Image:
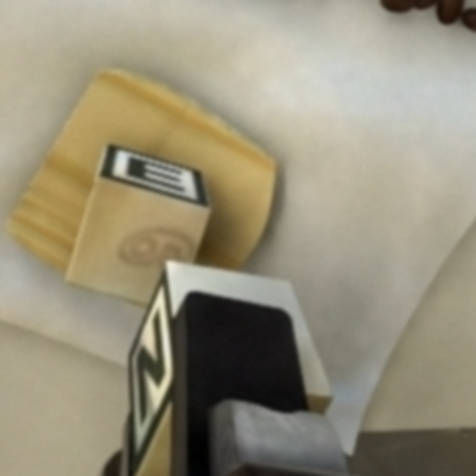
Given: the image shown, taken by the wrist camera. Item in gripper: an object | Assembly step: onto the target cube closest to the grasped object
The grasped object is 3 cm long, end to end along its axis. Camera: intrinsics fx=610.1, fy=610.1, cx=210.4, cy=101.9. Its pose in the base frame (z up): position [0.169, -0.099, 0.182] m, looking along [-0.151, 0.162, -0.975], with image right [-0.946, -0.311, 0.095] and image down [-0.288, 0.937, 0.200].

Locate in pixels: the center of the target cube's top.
(138, 247)
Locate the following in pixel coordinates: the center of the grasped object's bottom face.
(208, 318)
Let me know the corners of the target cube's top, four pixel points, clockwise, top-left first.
(96, 175), (213, 208), (177, 314), (62, 286)
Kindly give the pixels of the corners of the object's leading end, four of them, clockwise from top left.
(166, 258), (290, 280), (244, 370), (127, 356)
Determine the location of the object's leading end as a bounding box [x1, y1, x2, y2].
[127, 258, 290, 370]
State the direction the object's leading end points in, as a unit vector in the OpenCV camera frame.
[-0.15, -0.45, 0.88]
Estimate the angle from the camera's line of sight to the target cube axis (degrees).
25
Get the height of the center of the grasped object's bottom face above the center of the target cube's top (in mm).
14
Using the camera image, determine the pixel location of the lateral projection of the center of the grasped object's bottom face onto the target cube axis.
(136, 275)
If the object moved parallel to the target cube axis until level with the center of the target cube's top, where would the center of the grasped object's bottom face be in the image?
(202, 287)
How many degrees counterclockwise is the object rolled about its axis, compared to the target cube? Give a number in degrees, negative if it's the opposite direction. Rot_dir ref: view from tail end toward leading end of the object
0
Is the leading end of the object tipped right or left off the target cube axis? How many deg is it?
2° left
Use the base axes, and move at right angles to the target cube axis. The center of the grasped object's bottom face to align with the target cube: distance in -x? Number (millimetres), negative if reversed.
-19
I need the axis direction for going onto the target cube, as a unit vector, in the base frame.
[0.00, 0.00, -1.00]
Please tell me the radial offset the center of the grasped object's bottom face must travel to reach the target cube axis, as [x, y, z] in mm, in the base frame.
[18.7, -6.0, 0.0]
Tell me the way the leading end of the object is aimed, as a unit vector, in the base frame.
[0.14, -0.24, -0.96]
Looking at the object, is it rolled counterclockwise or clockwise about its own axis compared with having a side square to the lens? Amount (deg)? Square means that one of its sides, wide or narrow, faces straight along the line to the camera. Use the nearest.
27° clockwise
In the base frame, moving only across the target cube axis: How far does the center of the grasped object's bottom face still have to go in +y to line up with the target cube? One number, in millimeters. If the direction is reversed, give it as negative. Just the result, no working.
-6
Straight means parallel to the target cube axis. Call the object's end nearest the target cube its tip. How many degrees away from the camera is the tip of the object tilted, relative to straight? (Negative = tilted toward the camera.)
-16°
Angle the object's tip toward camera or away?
away
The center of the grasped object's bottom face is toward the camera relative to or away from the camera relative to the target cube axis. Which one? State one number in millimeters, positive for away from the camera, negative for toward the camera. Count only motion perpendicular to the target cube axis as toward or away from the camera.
12
